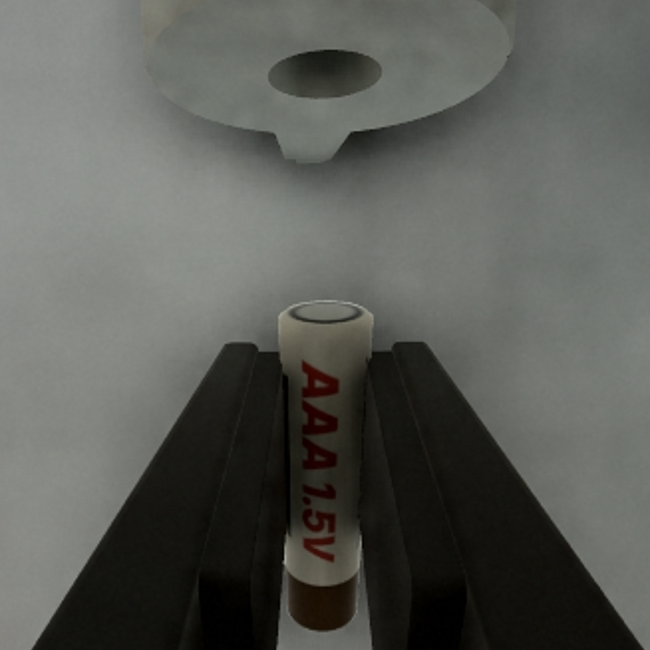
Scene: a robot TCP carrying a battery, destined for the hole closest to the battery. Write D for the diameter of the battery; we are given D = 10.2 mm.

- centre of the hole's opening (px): (324, 76)
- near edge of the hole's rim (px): (324, 49)
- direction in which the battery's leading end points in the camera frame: [-0.03, -0.86, -0.50]
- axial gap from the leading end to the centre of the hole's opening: 22.7 mm
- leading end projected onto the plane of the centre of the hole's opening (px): (326, 78)
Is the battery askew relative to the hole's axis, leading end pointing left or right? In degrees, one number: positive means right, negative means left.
1
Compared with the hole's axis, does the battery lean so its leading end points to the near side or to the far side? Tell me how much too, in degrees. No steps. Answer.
near side, 19°
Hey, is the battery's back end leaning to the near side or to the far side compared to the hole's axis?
far side
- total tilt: 19°
